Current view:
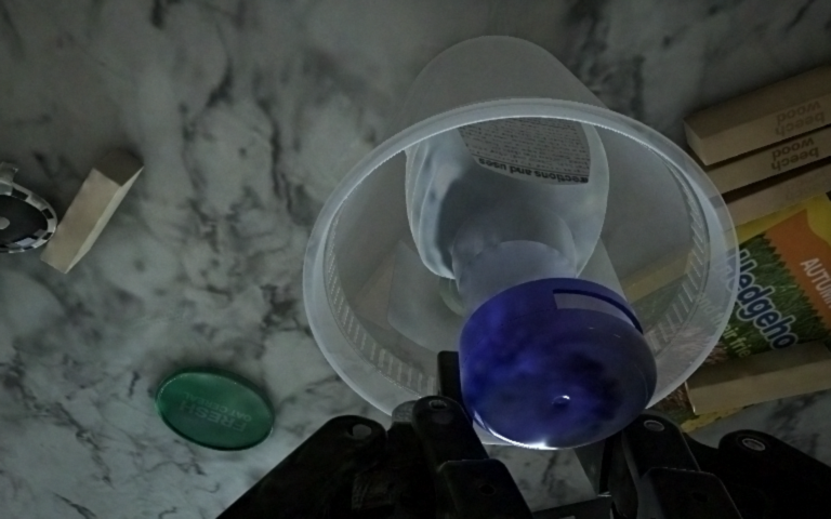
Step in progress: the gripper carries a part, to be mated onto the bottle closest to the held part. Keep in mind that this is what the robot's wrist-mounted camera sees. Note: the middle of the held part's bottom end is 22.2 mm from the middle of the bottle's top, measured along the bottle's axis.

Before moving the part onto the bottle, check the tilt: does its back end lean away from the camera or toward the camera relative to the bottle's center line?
away

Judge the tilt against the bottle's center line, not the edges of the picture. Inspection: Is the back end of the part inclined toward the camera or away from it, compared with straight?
The back end is inclined 4° away from the camera.

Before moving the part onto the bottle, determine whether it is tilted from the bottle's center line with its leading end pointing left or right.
left

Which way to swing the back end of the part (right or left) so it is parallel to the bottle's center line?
left

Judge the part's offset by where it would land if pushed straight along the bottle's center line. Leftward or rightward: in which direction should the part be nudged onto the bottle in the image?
Leftward

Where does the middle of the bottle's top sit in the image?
(516, 289)

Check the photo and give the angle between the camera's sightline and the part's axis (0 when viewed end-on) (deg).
48°

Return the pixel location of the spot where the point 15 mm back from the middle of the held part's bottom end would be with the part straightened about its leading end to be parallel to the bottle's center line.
(556, 396)

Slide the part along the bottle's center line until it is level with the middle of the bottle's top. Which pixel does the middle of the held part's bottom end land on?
(536, 285)
